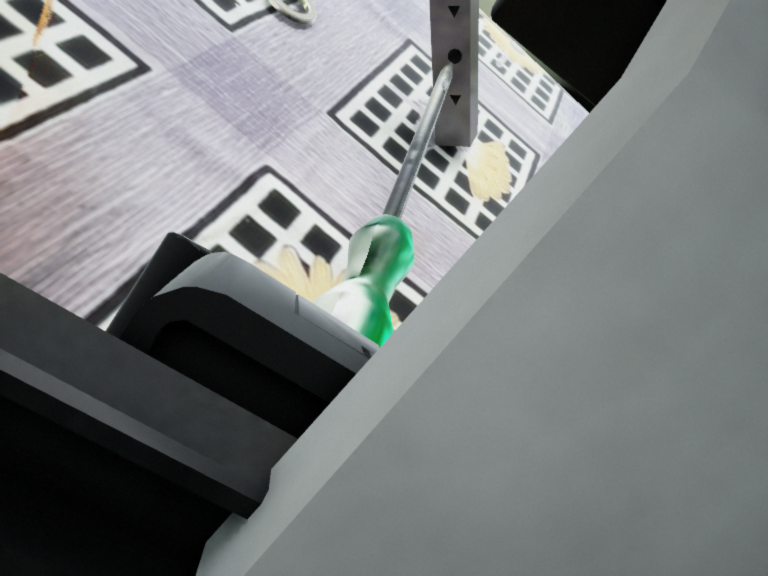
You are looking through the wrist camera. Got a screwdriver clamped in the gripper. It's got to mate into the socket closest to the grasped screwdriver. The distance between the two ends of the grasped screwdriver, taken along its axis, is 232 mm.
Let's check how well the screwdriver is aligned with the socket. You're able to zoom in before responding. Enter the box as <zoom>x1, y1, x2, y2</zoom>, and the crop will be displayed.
<zoom>400, 10, 500, 110</zoom>
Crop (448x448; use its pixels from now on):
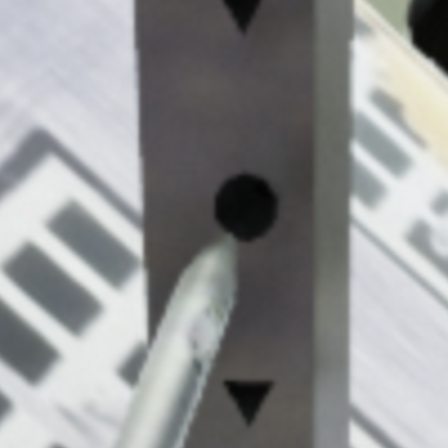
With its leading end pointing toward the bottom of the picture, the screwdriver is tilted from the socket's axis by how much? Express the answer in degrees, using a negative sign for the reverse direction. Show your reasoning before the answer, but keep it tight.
Leading end at (225, 242)
30 mm back along its center line: (180, 345)
If it were straight, that would be at (151, 329)
The difference has a component of 13.4 px toward the bottom of the picture
At about 9.79 px/mm, that's 13.4 / 9.79 = 1.4 mm
Its tail end leans asin(1.4 / 30) = 3° that way, so its leading end points toward the top of the picture
=> -3
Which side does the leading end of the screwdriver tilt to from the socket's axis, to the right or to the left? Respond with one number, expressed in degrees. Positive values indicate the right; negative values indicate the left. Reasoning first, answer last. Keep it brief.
Leading end at (225, 242)
30 mm back along its center line: (180, 345)
If it were straight, that would be at (151, 329)
The difference has a component of 29.7 px to the right
At about 9.42 px/mm, that's 29.7 / 9.42 = 3.2 mm
Its tail end leans asin(3.2 / 30) = 6° that way, so its leading end points to the left
=> -6
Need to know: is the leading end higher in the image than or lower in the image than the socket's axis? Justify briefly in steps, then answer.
Leading end at (225, 242), socket at (245, 207)
Gap along the axis ≈ 4.3 mm
Pushed straight in, it lands at (234, 231)
Its miss has a component of 24.7 px toward the bottom of the picture
Scale that way ≈ 9.22 px/mm
Offset = 24.7 / 9.22 = 2.7 mm
=> Lower
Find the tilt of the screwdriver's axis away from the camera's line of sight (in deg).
21 degrees
